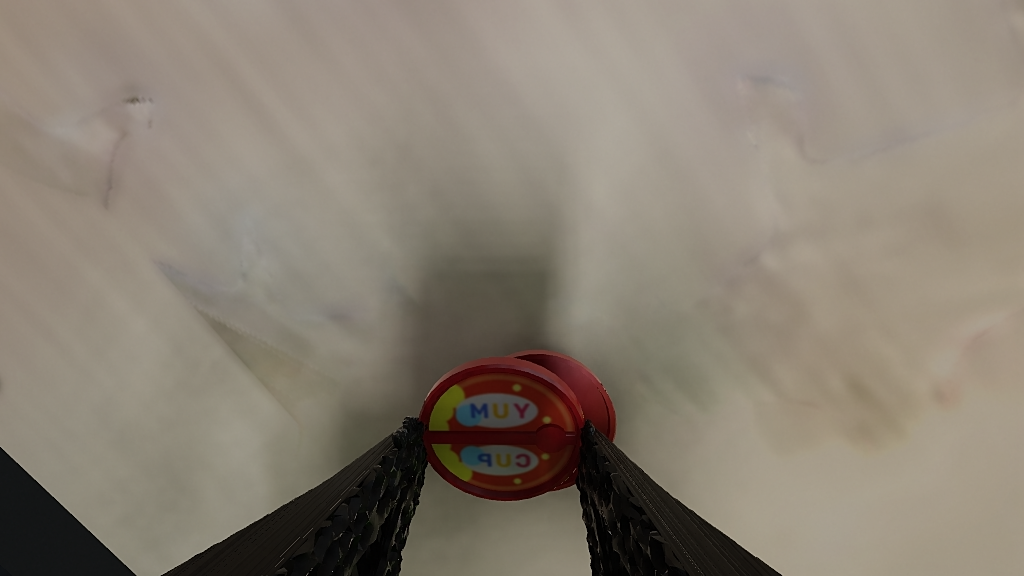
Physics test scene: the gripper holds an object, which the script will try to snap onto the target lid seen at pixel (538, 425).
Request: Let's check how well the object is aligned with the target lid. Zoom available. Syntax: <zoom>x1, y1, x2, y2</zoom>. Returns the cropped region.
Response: <zoom>320, 196, 700, 576</zoom>
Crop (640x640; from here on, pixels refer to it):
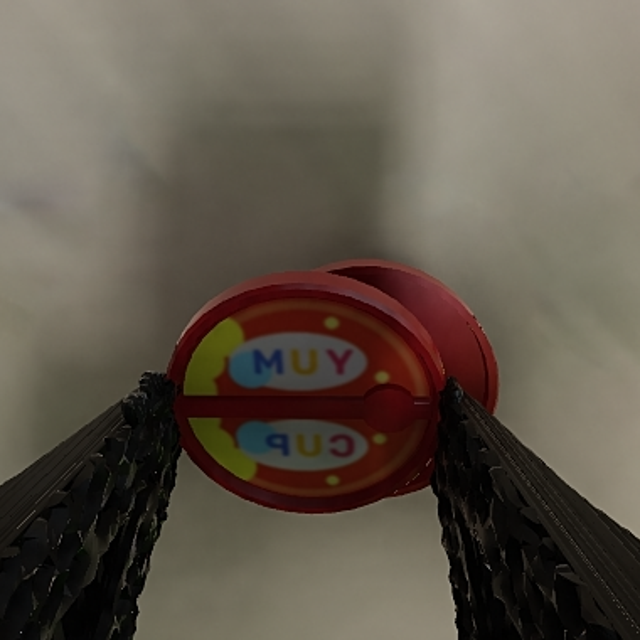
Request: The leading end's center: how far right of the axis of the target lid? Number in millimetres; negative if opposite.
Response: -11.4
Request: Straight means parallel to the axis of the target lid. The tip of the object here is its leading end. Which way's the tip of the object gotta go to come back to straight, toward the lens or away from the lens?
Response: Away
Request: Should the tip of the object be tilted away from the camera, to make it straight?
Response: Yes
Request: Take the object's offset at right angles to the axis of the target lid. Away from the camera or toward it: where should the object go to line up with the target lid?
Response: Away from it
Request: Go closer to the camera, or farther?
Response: Farther.
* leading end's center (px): [306, 391]
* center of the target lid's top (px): [367, 387]
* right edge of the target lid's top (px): [497, 393]
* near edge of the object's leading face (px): [307, 270]
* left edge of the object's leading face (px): [171, 385]
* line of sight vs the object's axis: 43 degrees
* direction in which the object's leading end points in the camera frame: [0.05, -0.30, 0.95]
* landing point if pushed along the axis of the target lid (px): [309, 369]
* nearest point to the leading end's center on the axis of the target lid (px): [368, 410]
